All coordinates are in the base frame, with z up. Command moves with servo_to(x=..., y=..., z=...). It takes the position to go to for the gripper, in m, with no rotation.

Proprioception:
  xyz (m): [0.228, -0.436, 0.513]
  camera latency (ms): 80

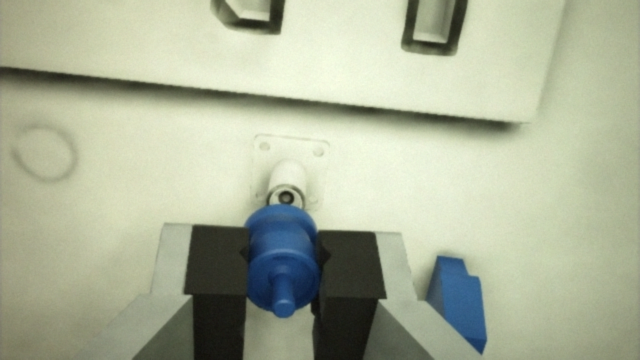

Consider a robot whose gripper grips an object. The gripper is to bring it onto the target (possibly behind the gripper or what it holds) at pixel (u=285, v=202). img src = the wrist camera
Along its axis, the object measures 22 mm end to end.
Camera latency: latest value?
80 ms

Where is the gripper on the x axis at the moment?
0.228

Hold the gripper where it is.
servo_to(x=0.228, y=-0.436, z=0.513)
